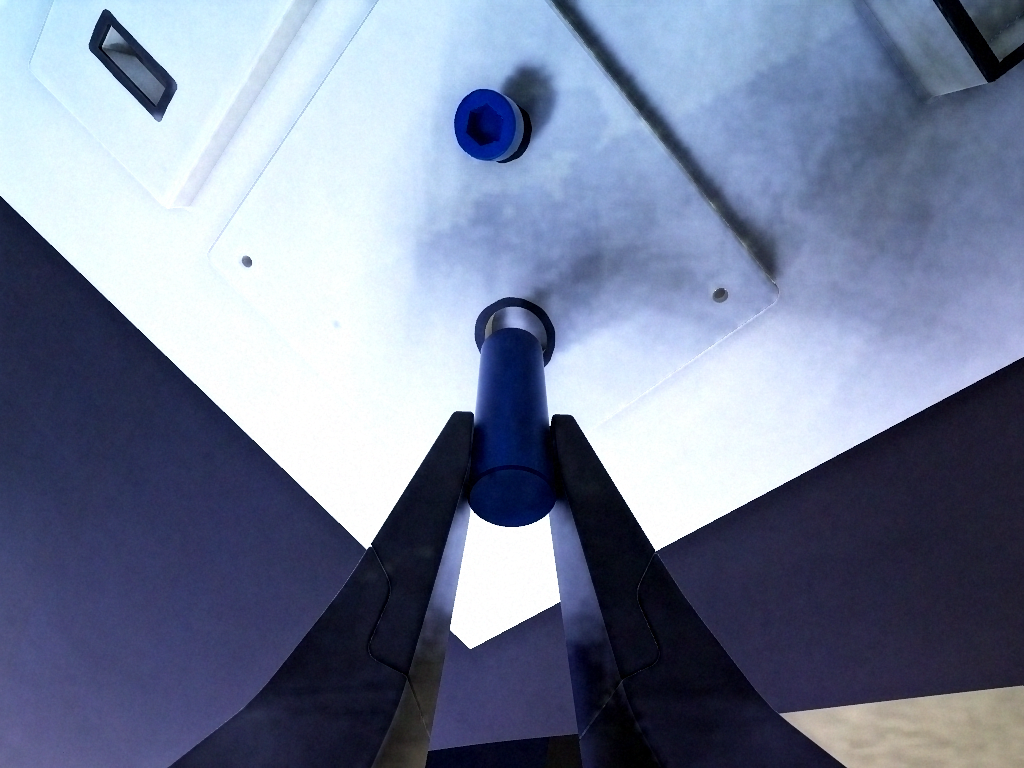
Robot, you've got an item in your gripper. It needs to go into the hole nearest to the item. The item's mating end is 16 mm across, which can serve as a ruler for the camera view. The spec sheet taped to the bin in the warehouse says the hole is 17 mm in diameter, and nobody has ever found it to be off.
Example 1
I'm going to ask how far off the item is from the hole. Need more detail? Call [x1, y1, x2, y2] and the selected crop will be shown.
[330, 270, 610, 550]
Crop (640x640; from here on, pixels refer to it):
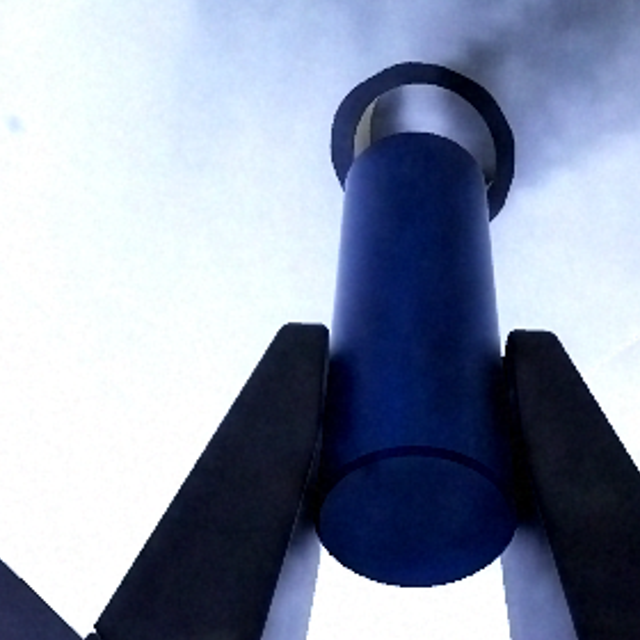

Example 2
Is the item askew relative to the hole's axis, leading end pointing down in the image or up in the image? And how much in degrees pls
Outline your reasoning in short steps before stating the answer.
Leading end at x=415, y=191
30 mm back along its center line: x=413, y=363
If it were straight, that would be at x=340, y=299
The difference has a component of 63.7 px down in the image
At about 9.92 px/mm, that's 63.7 / 9.92 = 6.4 mm
Its tail end leans asin(6.4 / 30) = 12° that way, so its leading end points up in the image
So: Up, 12°

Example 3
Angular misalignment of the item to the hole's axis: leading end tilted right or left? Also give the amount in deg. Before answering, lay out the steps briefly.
Leading end at x=415, y=191
30 mm back along its center line: x=413, y=363
If it were straight, that would be at x=340, y=299
The difference has a component of 68.3 px right
At about 10.72 px/mm, that's 68.3 / 10.72 = 6.4 mm
Its tail end leans asin(6.4 / 30) = 12° that way, so its leading end points left
So: Left, 12°

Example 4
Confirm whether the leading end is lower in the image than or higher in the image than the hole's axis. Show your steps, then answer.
Leading end at x=415, y=191, hole at x=423, y=156
Gap along the axis ≈ 5.2 mm
Pushed straight in, it lands at x=425, y=177
Its miss has a component of 21.3 px down in the image
Scale that way ≈ 8.19 px/mm
Offset = 21.3 / 8.19 = 2.6 mm
So: Lower
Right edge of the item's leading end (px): x=486, y=189
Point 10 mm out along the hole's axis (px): x=402, y=183
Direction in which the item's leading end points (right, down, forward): [0.01, -0.57, 0.82]
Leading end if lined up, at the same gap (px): x=413, y=169
